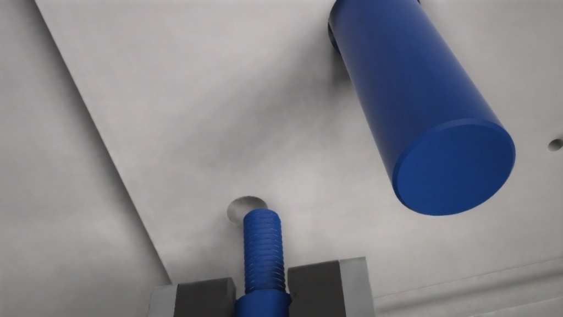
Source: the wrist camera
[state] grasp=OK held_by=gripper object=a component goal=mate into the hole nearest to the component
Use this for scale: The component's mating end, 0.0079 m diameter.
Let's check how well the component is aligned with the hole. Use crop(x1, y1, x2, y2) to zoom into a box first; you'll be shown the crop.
crop(150, 107, 360, 317)
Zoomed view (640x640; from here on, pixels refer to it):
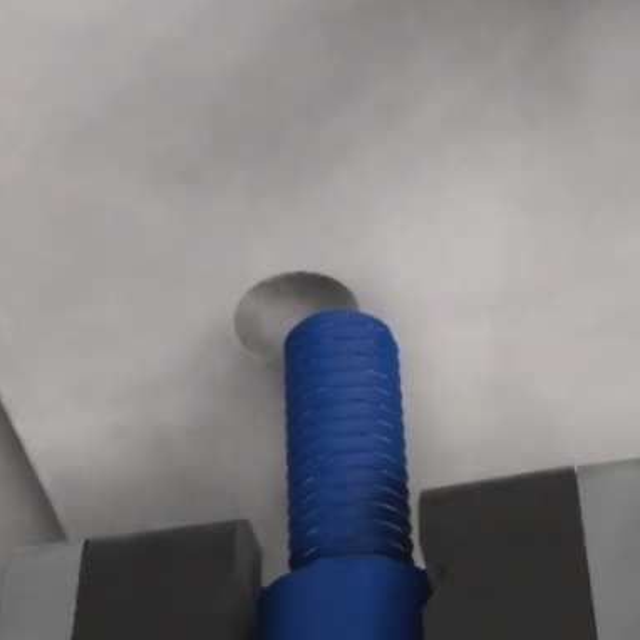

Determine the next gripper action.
Swing the component's rear end 3.2° right and 9.4° towards the camera, pivoting on its leading end. Shift the component 3 mm left and 2 mm away from the camera. Then push it straight in.
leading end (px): [340, 344]
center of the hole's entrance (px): [296, 320]
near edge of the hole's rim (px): [291, 274]
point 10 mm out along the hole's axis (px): [306, 422]
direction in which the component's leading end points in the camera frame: [-0.06, -0.74, 0.67]
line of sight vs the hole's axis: 43.3°
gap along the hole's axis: 5 mm
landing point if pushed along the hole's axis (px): [335, 299]
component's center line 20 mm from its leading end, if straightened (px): [368, 574]
